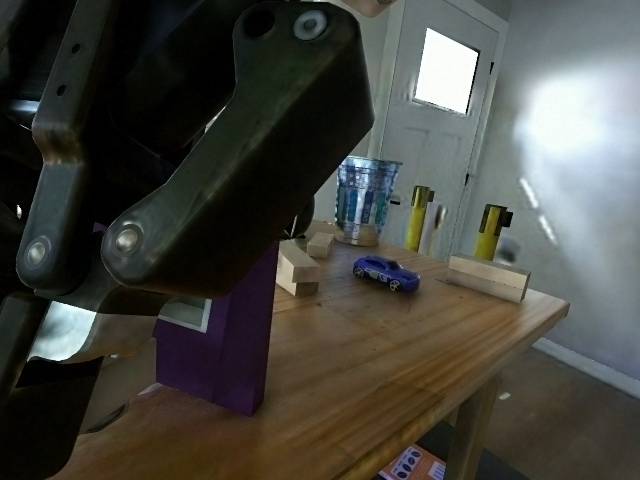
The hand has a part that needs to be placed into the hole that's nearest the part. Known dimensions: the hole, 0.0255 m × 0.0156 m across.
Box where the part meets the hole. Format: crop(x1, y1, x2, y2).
crop(60, 270, 270, 480)
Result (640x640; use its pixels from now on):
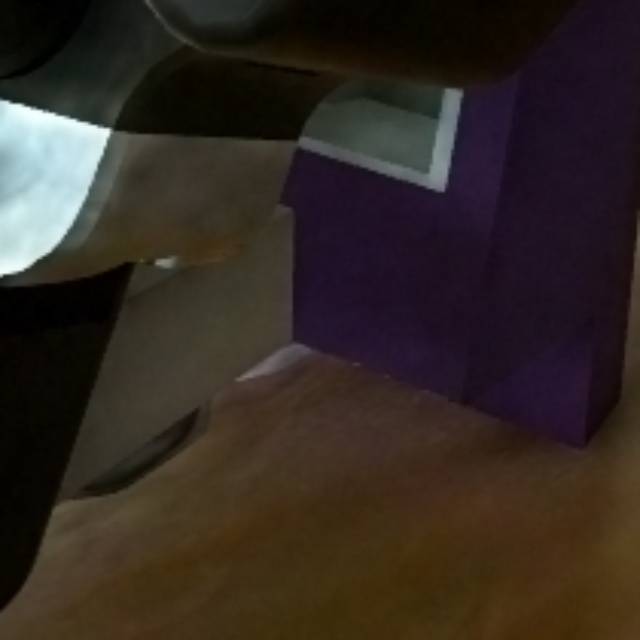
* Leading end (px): (199, 242)
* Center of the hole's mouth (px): (350, 82)
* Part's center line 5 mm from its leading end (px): (156, 265)
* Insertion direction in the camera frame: [0.29, 0.03, 0.96]
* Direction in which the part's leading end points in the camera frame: [0.33, -0.16, 0.93]
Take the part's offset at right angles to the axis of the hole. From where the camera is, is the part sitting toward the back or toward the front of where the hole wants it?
back
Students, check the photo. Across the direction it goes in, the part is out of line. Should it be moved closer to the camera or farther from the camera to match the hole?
Closer
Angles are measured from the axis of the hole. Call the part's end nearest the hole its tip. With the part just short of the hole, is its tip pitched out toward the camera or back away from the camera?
Out toward the camera
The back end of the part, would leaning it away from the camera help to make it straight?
No
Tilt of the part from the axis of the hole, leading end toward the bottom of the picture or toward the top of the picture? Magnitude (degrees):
9° up
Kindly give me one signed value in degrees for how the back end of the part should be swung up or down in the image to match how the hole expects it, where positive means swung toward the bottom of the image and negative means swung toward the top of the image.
-9°
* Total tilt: 11°
